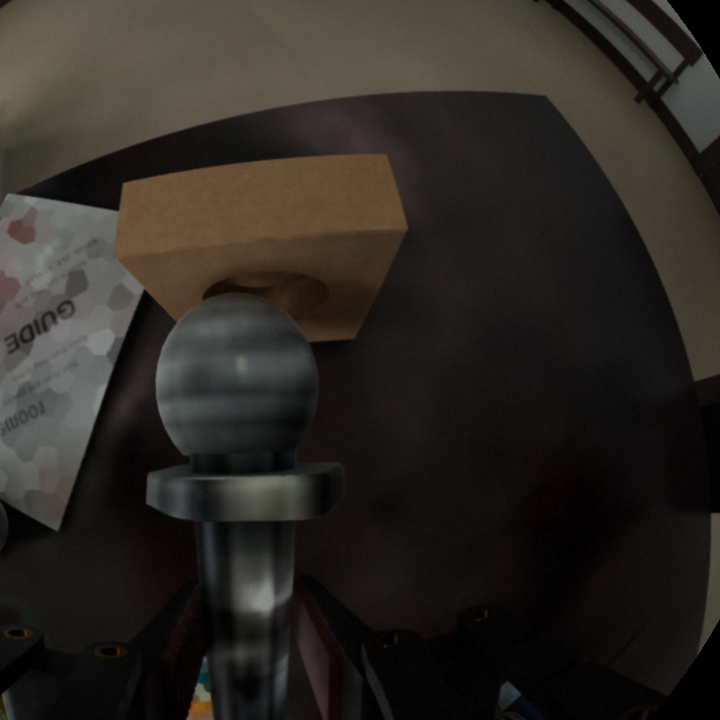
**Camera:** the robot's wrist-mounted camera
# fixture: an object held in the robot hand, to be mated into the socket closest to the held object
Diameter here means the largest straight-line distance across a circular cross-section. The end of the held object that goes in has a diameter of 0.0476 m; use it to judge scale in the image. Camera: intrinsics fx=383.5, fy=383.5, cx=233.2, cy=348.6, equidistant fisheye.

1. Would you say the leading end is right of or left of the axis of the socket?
left
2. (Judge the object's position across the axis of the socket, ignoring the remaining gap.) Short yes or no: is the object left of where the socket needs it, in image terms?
Yes
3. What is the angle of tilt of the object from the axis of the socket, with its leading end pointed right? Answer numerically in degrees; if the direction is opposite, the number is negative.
0.2
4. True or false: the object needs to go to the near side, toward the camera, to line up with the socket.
False
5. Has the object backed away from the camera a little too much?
No
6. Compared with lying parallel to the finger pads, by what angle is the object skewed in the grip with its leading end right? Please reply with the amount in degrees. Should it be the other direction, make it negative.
0.9
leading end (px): [234, 298]
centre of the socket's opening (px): [266, 298]
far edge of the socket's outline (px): [265, 319]
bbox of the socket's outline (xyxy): [202, 271, 329, 319]
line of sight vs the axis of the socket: 68.4 degrees
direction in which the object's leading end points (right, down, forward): [-0.03, -0.97, 0.23]
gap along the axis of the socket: 5.3 mm
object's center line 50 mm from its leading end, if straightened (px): [238, 441]
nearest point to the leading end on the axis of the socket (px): [266, 311]
